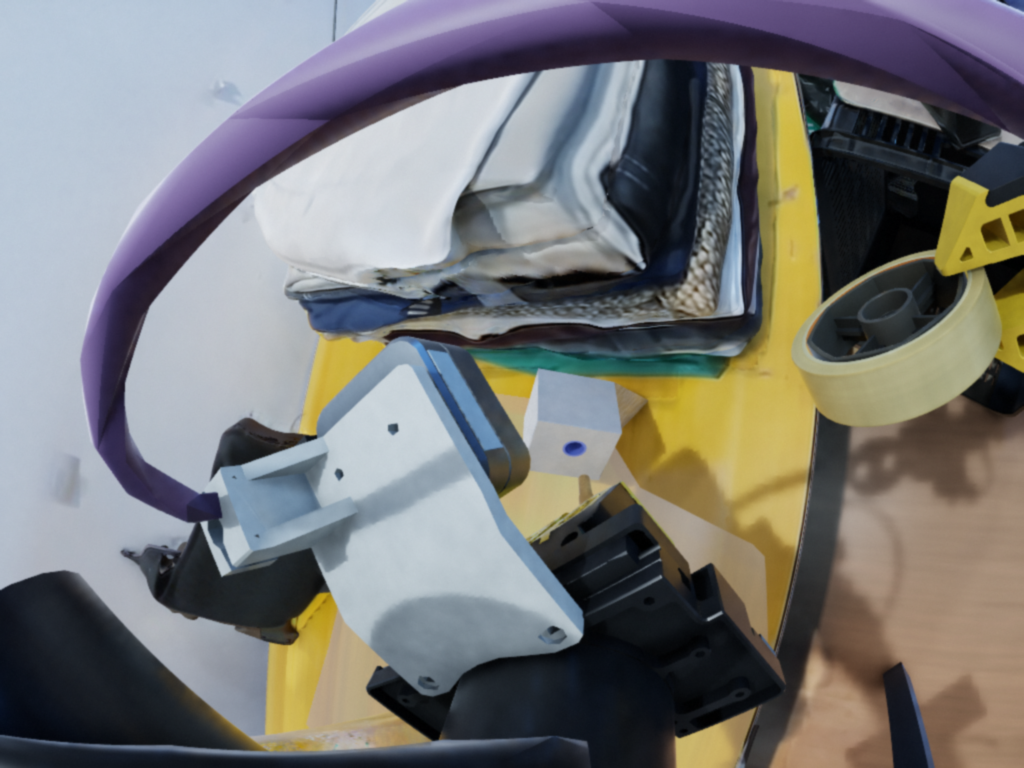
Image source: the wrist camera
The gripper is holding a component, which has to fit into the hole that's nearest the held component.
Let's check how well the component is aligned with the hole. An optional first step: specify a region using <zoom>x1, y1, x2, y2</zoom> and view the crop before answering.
<zoom>510, 420, 640, 550</zoom>
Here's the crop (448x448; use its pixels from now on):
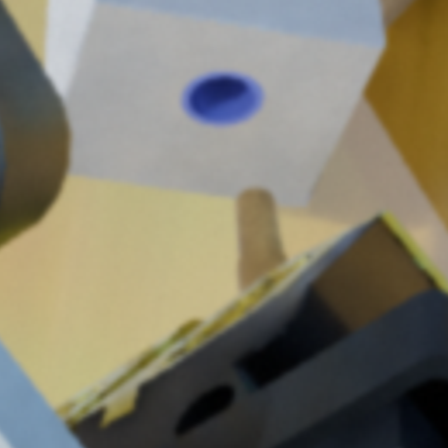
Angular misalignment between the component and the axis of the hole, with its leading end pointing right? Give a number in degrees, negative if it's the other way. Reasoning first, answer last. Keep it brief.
Leading end at (254, 200)
10 mm back along its center line: (260, 246)
If it were straight, that would be at (257, 259)
The difference has a component of 3.1 px right
At about 7.55 px/mm, that's 3.1 / 7.55 = 0.4 mm
Its rear end leans asin(0.4 / 10) = 2° that way, so its leading end points left
Answer: -2
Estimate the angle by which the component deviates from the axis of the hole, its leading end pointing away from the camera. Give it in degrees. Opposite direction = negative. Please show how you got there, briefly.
Leading end at (254, 200)
10 mm back along its center line: (260, 246)
If it were straight, that would be at (257, 259)
The difference has a component of 10.7 px toward the camera
At about 4.42 px/mm, that's 10.7 / 4.42 = 2.4 mm
Its rear end leans asin(2.4 / 10) = 14° that way, so its leading end points away from the camera
Answer: 14
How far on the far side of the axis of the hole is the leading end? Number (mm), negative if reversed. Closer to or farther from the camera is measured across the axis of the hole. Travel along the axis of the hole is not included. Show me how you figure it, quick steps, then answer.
Leading end at (254, 200), hole at (222, 99)
Gap along the axis ≈ 20.8 mm
Pushed straight in, it lands at (247, 87)
Its miss has a component of 10.0 px toward the camera
Scale that way ≈ 4.55 px/mm
Offset = 10.0 / 4.55 = 2.2 mm
Answer: -2.2
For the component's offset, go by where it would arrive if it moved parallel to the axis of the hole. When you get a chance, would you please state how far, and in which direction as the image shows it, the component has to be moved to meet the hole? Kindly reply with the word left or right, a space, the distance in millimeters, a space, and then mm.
left 3.7 mm
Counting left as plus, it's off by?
-3.7 mm
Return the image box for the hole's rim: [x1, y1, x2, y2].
[189, 76, 255, 120]
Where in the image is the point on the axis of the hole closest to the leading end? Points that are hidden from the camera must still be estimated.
(227, 212)
